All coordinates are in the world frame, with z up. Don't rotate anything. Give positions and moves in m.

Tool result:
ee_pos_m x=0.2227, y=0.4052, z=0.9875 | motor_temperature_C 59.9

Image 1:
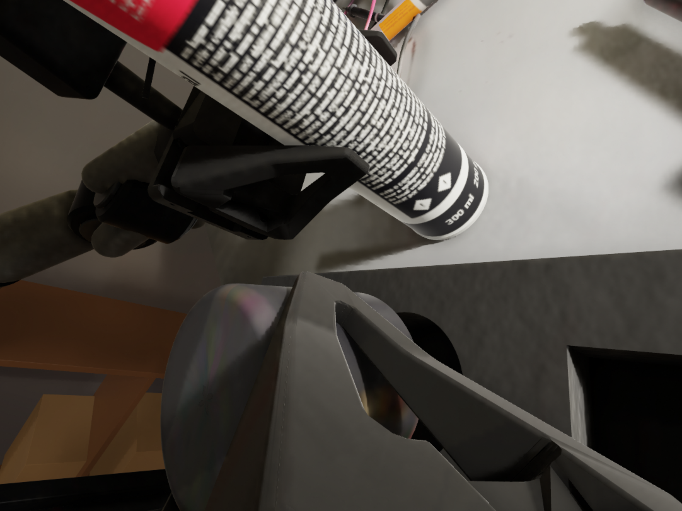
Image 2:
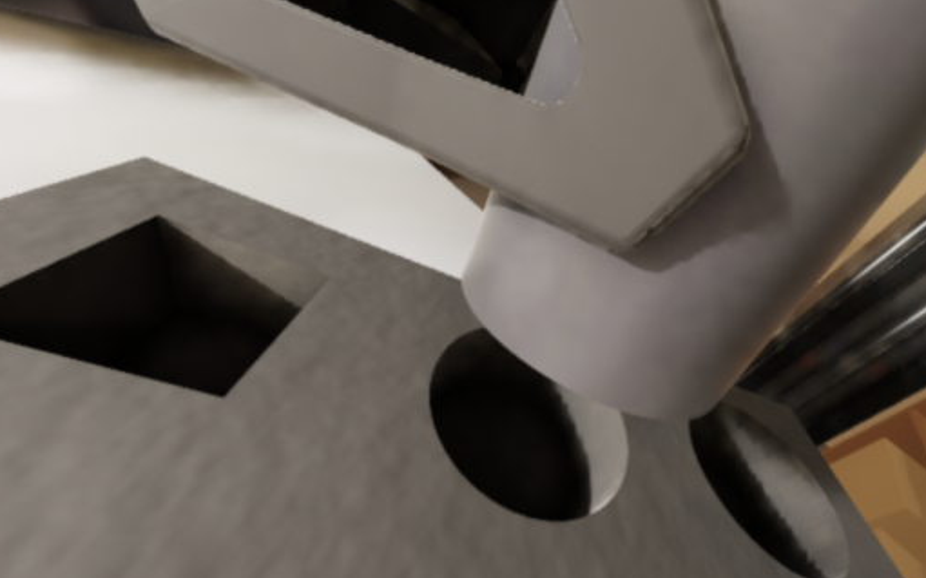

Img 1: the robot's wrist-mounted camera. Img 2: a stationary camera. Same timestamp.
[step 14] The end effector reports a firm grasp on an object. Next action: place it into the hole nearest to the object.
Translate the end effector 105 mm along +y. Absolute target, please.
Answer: x=0.2227, y=0.5102, z=0.9875
